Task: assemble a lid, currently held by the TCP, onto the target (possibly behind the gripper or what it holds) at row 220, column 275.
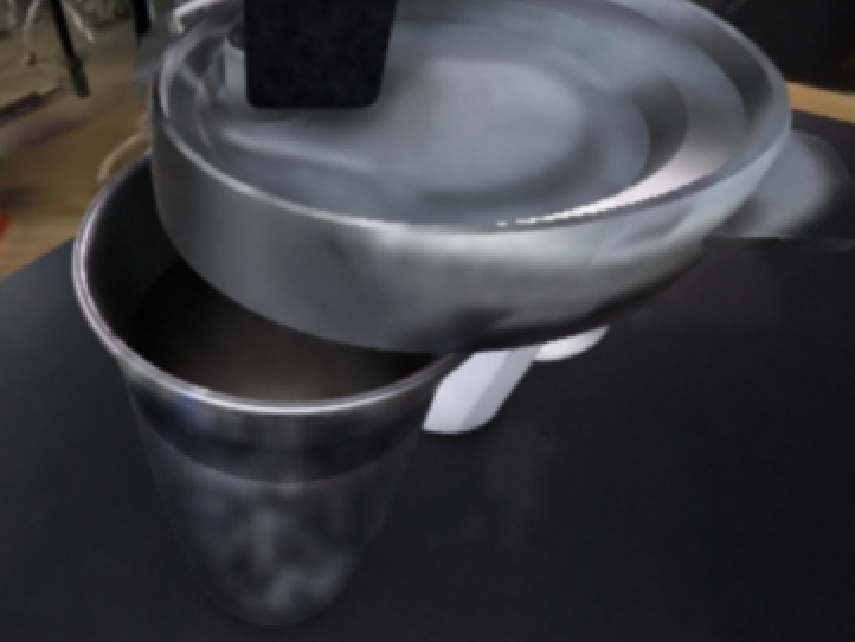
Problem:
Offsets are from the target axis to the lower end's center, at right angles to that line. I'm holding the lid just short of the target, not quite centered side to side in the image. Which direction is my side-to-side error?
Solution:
Rightward.
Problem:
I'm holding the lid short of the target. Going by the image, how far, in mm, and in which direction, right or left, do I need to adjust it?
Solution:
20 mm, left
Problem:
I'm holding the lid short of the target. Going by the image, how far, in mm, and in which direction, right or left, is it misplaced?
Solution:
20 mm, right
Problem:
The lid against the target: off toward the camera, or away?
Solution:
away
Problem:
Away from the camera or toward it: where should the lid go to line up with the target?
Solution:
Toward it
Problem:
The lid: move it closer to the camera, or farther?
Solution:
Closer
